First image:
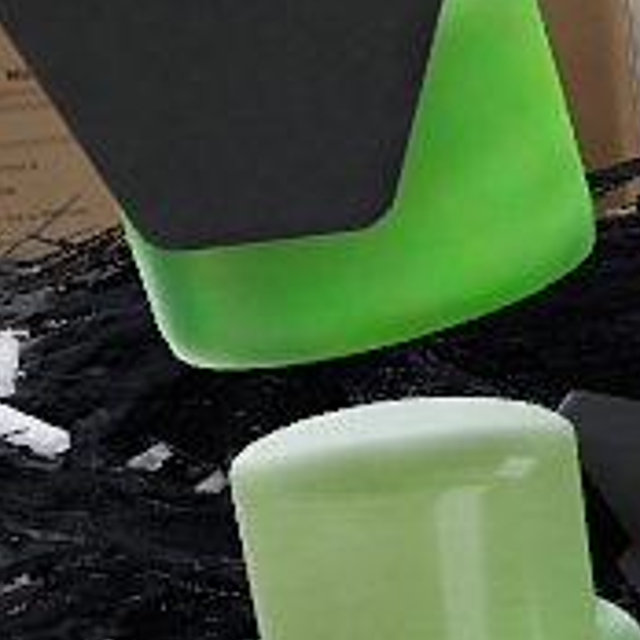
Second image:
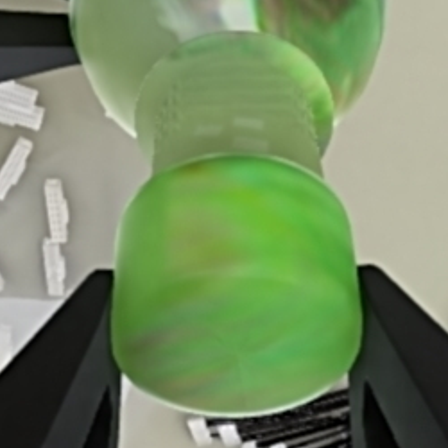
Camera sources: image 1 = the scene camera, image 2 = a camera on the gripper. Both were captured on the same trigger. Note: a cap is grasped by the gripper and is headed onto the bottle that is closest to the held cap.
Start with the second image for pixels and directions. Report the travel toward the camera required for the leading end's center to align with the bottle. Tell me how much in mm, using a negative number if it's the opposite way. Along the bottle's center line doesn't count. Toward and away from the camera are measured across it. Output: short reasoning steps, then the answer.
The second image: leading end at [233, 236], bottle at [237, 187]
The first image: leading end at [383, 288], bottle at [402, 448]
Let g be the gap along the axis, d the offset away from the second image's camera, and s the offset to the right in the second image
s ≈ -0.6 mm
In the second image it looks 6.4 mm out along the axis: 0.58 g + 0.81 d = 6.4
In the first image it looks 10.8 mm out along the axis: 0.95 g + 0.01 d - 0.3 s = 10.8
Solving: g = 11.2 mm, d = -0.1 mm
Answer: -0.1
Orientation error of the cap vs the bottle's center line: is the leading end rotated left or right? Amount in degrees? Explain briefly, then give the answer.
Leading end at [233, 236]
10 mm back along its center line: [235, 295]
If it were straight, that would be at [234, 287]
The difference has a component of 0.5 px right
At about 8.3 px/mm, that's 0.5 / 8.3 = 0.1 mm
Its rear end leans asin(0.1 / 10) = 1° that way, so its leading end points left
Answer: 1 degree left
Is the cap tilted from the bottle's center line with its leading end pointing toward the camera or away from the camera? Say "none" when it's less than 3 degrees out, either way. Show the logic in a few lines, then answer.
Leading end at [233, 236]
10 mm back along its center line: [235, 295]
If it were straight, that would be at [234, 287]
The difference has a component of 8.0 px away from the camera
At about 6.01 px/mm, that's 8.0 / 6.01 = 1.3 mm
Its rear end leans asin(1.3 / 10) = 7° that way, so its leading end points toward the camera
Answer: toward
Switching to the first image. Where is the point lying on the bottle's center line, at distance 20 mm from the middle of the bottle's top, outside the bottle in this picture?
[361, 159]
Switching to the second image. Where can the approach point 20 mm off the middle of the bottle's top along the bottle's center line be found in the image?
[239, 282]
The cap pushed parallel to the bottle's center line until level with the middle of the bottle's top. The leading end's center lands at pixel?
[232, 186]
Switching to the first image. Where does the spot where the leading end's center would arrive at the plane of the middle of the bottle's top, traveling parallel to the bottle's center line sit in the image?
[405, 445]
